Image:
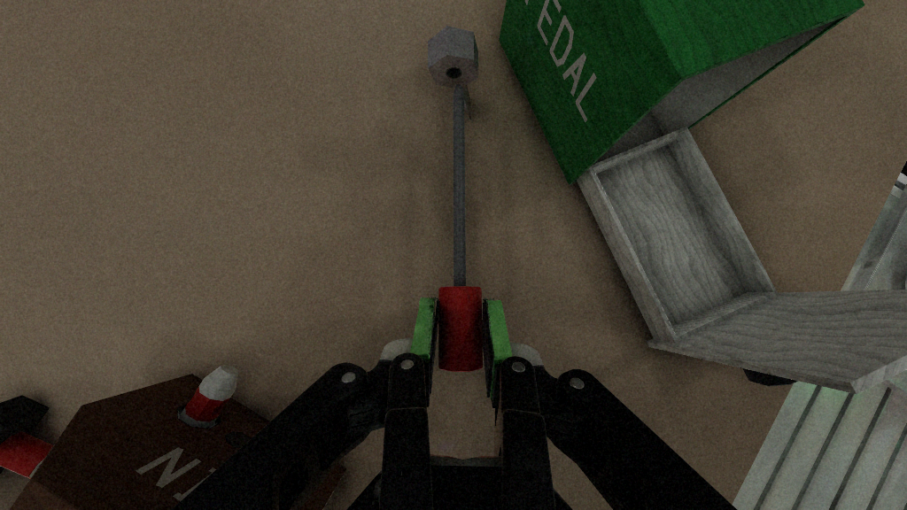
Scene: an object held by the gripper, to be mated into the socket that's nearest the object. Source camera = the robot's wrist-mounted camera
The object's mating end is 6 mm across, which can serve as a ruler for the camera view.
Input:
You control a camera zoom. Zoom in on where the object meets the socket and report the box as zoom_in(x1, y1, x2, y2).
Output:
zoom_in(400, 60, 500, 160)
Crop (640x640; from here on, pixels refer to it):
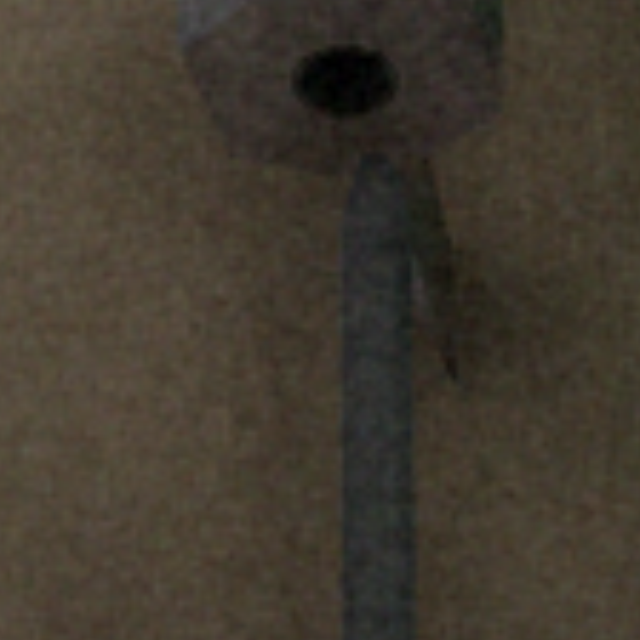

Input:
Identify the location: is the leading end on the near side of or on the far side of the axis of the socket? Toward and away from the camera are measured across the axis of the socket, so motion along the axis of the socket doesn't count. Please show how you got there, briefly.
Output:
Leading end at (375, 157), socket at (345, 82)
Gap along the axis ≈ 3.0 mm
Pushed straight in, it lands at (374, 124)
Its miss has a component of 43.2 px to the far side
Scale that way ≈ 8.22 px/mm
Offset = 43.2 / 8.22 = 5.3 mm
Answer: Far side

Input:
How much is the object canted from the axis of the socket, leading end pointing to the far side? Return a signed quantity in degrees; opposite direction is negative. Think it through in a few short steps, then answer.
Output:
Leading end at (375, 157)
30 mm back along its center line: (377, 498)
If it were straight, that would be at (379, 499)
The difference has a component of 1.5 px to the near side
At about 6.03 px/mm, that's 1.5 / 6.03 = 0.2 mm
Its tail end leans asin(0.2 / 30) = 0° that way
Answer: 0

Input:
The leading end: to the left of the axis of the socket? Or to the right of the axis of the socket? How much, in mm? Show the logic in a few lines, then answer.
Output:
Leading end at (375, 157), socket at (345, 82)
Gap along the axis ≈ 3.0 mm
Pushed straight in, it lands at (374, 124)
Its miss has a component of 29.2 px right
Scale that way ≈ 12.37 px/mm
Offset = 29.2 / 12.37 = 2.4 mm
Answer: 2.4 mm right

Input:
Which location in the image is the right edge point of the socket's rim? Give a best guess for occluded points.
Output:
(389, 81)

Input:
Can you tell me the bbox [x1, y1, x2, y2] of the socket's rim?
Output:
[300, 51, 389, 111]

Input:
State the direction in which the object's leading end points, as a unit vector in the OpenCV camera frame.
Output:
[0.00, -0.99, 0.15]

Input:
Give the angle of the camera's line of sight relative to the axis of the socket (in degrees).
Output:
53
